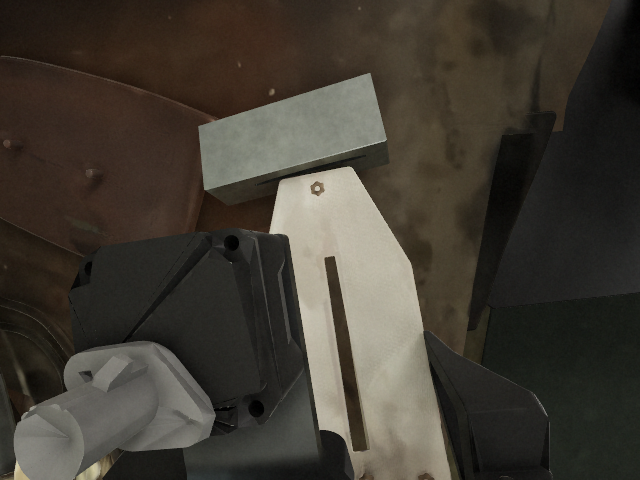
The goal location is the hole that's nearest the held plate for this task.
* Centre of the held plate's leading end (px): (313, 172)
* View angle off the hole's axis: 63°
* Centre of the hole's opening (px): (308, 170)
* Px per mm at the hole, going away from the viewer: 0.9
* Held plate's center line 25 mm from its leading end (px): (321, 218)
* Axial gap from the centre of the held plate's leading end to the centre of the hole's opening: 1.8 mm
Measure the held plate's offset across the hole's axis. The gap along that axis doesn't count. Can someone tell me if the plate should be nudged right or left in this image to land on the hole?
It should be nudged left.
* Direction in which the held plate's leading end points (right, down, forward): [-0.16, -0.98, 0.15]
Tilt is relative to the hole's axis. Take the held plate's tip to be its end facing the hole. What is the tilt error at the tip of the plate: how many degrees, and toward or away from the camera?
7° toward the camera
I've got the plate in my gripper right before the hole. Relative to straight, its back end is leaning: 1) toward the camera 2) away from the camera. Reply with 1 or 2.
2
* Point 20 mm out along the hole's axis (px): (314, 205)
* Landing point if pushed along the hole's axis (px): (312, 169)
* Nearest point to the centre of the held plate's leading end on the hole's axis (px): (309, 173)
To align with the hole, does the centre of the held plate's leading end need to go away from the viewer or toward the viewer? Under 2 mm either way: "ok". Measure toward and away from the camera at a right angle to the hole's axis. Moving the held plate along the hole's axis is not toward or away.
ok
